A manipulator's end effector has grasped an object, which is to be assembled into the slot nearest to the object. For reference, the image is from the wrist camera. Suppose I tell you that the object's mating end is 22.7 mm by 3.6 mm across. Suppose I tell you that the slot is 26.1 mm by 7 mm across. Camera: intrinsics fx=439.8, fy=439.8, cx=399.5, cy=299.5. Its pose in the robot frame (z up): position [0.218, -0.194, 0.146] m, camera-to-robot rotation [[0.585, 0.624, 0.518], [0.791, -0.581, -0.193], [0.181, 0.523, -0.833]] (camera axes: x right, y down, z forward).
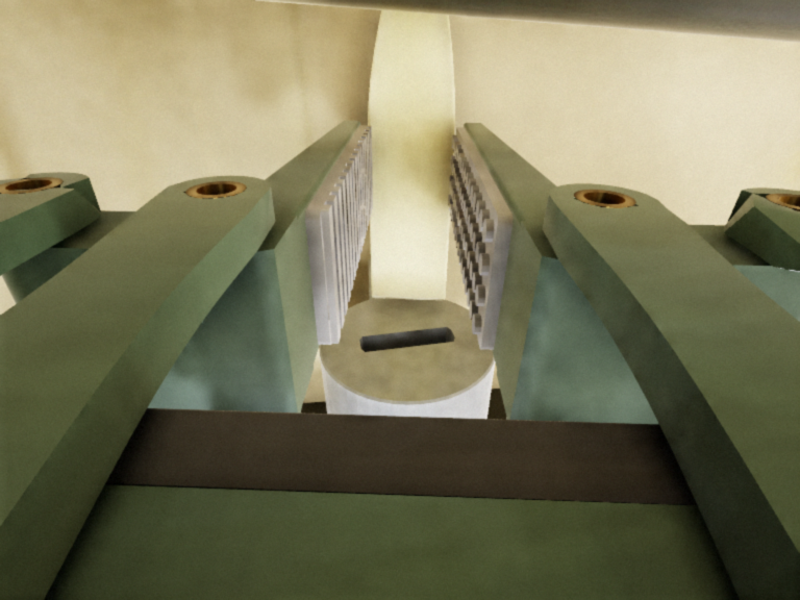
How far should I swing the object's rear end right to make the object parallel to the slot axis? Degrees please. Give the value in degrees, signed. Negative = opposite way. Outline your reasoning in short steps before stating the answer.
Leading end at (408, 298)
50 mm back along its center line: (411, 123)
If it were straight, that would be at (409, 126)
The difference has a component of 2.6 px right
At about 3.9 px/mm, that's 2.6 / 3.9 = 0.7 mm
Its rear end leans asin(0.7 / 50) = 1° that way, so its leading end points left
Answer: -1
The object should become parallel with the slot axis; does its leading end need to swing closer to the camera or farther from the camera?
Farther
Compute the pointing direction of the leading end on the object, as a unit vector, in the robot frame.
[0.76, -0.62, 0.17]
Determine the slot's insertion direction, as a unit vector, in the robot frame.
[0.81, -0.59, 0.00]
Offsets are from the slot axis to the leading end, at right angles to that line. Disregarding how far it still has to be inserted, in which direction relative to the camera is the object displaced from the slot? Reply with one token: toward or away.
away
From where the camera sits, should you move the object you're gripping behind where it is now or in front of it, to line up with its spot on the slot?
In front
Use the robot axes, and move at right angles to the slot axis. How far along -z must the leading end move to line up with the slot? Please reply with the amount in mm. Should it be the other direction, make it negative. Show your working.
Move right ≈ -0.2 mm, along [0.58, 0.79, 0.20]
Move farther from the camera ≈ -17.8 mm, along [0.12, 0.16, -0.98]
z: -0.2 × 0.2 + -17.8 × -0.98 = 17.4 mm
Answer: -17.4
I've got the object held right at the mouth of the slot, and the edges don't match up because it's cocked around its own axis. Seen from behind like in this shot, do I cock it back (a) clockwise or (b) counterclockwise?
b
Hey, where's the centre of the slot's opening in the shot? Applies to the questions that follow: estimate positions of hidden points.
(407, 339)
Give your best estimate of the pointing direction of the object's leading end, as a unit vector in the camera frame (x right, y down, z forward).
[-0.01, 0.93, 0.37]
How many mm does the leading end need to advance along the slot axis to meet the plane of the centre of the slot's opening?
2.2 mm
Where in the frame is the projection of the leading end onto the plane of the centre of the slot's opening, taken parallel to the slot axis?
(408, 304)
